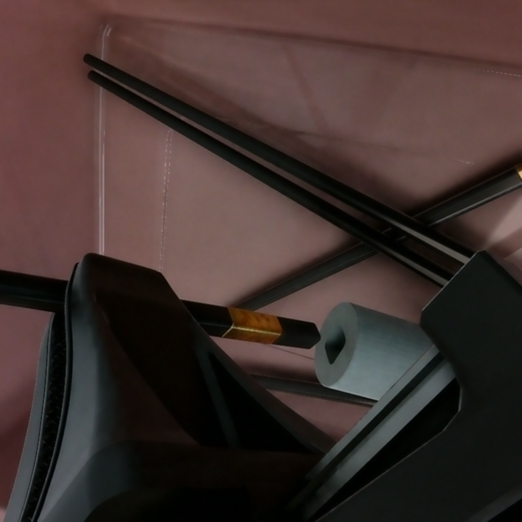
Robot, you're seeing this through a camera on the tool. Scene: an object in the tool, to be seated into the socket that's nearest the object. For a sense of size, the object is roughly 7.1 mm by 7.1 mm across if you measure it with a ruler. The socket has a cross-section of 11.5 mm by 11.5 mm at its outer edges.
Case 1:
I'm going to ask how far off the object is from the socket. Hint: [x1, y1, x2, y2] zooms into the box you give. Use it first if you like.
[230, 280, 370, 420]
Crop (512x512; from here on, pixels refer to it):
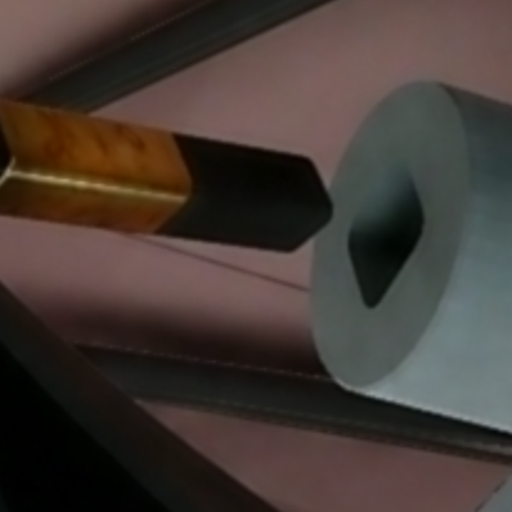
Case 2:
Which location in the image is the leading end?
(300, 205)
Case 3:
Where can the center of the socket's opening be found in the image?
(384, 231)
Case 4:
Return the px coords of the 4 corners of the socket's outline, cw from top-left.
(400, 144), (429, 226), (368, 320), (343, 235)
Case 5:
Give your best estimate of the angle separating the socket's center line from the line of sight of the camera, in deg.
63.3 degrees
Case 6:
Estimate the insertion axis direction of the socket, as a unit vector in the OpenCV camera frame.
[0.91, 0.29, 0.30]
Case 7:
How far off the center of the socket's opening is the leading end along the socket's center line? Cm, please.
1.00 cm
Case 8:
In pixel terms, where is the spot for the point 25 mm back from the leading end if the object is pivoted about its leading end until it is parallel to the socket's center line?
(36, 129)
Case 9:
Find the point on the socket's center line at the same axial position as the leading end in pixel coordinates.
(286, 203)
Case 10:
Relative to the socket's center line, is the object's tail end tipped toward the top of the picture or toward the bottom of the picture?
Down
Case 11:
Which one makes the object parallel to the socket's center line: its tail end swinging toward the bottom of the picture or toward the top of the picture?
Up
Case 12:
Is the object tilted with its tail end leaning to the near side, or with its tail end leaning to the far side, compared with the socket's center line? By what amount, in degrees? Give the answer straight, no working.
Near side, 24.3 degrees
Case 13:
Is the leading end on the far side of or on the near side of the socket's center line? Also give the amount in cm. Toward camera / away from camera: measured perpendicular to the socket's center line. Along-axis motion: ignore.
Near side, 0.31 cm
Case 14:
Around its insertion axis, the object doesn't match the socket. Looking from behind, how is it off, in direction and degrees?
Clockwise by 10.0°
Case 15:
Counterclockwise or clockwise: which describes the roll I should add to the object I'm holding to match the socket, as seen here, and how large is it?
Counterclockwise, 10.0°.
